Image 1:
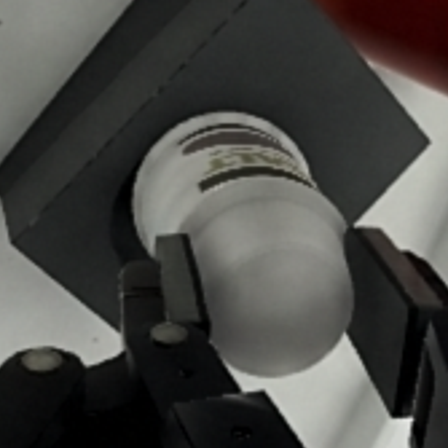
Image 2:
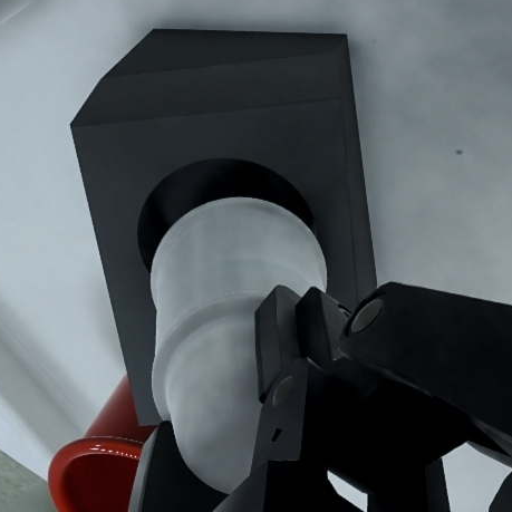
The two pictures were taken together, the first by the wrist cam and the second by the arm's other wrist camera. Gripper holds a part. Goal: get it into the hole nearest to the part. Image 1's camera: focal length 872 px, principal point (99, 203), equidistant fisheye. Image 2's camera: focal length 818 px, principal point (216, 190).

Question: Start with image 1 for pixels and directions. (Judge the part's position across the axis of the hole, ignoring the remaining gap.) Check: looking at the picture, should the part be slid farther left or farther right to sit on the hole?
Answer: Farther left

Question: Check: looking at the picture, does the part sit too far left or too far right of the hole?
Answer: Too far right

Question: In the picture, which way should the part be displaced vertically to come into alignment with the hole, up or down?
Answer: Down

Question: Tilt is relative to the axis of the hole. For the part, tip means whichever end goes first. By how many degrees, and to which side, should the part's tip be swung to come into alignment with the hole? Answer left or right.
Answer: 9 degrees, left
